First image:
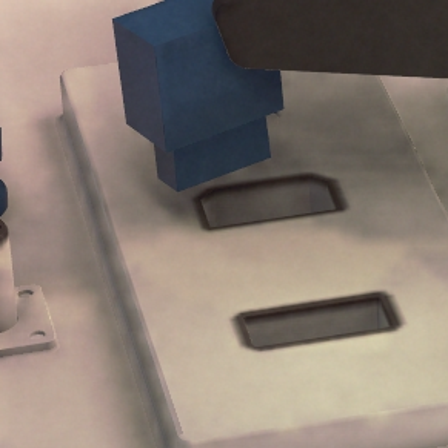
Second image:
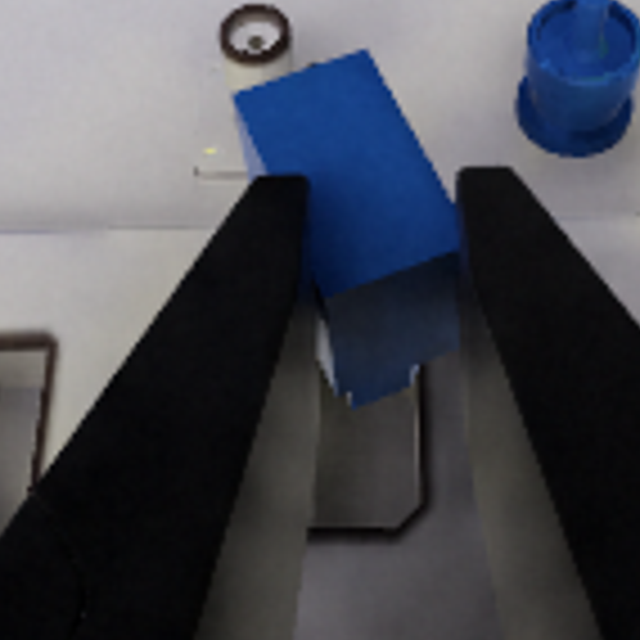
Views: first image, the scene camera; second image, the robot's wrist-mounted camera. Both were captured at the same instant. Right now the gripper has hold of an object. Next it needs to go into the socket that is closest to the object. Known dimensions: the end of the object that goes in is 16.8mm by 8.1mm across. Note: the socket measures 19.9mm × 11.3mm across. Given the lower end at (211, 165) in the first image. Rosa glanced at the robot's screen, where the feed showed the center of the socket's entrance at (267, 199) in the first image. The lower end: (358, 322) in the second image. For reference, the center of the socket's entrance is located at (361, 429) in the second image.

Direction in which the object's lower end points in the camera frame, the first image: [0.05, 0.86, 0.51]
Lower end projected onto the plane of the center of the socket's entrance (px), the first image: (214, 207)
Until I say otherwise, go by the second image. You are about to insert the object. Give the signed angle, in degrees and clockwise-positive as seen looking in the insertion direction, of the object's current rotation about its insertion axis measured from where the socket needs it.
-22°
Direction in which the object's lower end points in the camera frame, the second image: [0.04, 0.51, 0.86]
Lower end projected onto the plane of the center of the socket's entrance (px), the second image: (361, 353)
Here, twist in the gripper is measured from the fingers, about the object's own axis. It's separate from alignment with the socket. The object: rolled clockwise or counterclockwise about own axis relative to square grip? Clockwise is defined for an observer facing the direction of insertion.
Counterclockwise
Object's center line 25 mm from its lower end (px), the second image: (347, 173)
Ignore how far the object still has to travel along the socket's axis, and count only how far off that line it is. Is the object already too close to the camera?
No
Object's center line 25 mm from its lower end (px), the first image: (195, 16)
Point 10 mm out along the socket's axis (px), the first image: (264, 142)
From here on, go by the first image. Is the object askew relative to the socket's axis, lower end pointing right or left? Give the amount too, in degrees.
Right, 2°
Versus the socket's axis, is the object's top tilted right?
No
